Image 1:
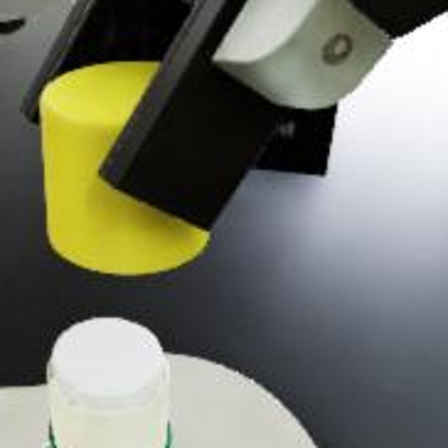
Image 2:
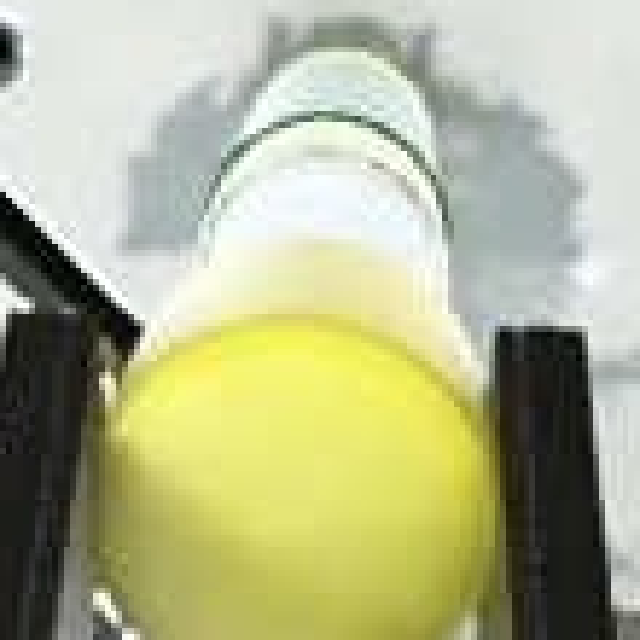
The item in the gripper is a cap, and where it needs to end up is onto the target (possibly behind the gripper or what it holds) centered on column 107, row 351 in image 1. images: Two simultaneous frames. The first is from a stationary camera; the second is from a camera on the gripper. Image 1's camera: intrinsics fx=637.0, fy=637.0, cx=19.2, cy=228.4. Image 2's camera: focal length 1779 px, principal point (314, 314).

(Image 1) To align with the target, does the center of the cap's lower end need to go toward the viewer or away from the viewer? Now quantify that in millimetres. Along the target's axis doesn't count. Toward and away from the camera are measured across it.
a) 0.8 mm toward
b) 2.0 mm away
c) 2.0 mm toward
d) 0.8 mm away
c
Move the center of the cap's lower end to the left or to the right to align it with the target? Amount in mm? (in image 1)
Left, 4.5 mm
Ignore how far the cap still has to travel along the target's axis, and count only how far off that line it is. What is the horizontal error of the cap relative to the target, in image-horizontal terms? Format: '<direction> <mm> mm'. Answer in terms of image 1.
right 4.5 mm
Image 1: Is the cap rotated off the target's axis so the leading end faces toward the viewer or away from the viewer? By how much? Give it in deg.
0 degrees
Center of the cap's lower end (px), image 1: (126, 229)
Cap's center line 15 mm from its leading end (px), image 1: (127, 161)
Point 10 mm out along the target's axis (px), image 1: (106, 316)
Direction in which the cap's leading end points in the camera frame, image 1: [0.08, 0.85, 0.52]
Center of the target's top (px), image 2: (319, 280)
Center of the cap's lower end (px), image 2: (305, 409)
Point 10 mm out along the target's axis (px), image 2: (316, 302)
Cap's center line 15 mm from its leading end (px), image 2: (298, 463)
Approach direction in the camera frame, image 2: [0.03, -0.23, 0.97]
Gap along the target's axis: 30.6 mm
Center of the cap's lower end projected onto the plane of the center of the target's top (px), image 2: (316, 327)
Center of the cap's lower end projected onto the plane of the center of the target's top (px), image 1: (127, 345)
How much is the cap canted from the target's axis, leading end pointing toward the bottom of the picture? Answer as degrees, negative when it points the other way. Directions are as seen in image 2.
0
